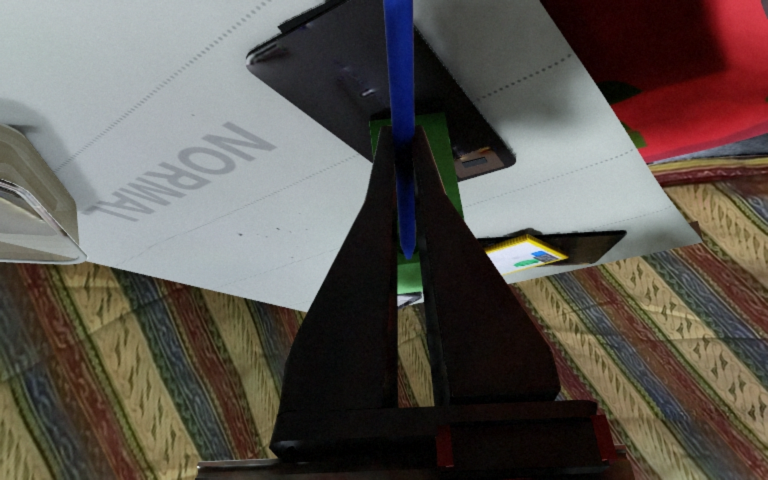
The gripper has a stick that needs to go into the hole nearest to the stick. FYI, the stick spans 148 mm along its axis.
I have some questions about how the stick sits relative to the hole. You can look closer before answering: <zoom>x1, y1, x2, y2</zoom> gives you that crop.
<zoom>360, 200, 460, 300</zoom>
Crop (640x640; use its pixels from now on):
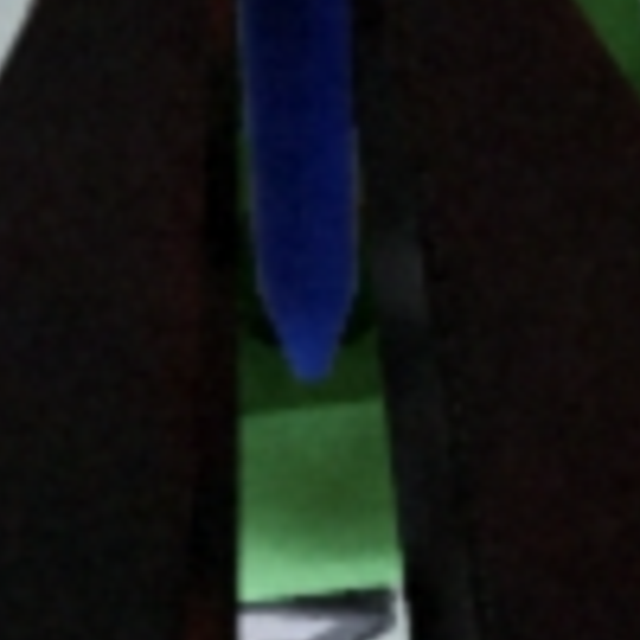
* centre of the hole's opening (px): (307, 269)
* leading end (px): (311, 373)
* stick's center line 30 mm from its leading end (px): (301, 126)
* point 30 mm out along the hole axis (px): (308, 78)
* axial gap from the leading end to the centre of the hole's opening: 3.6 mm
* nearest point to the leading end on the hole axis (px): (307, 249)
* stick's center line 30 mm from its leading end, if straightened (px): (312, 191)
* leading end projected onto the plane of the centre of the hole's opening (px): (311, 391)
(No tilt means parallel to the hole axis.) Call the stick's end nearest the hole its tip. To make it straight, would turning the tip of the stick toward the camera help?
No
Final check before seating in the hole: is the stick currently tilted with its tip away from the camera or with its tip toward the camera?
It is tilted with its tip 8° toward the camera.
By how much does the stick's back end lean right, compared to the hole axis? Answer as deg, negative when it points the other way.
-1
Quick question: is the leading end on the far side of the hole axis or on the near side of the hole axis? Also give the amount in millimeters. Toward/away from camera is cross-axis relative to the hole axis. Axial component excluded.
near side, 8.4 mm
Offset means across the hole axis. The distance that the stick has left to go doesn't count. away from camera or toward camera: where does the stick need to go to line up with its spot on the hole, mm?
away from camera, 8.4 mm
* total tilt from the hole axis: 8°
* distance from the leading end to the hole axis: 8.4 mm
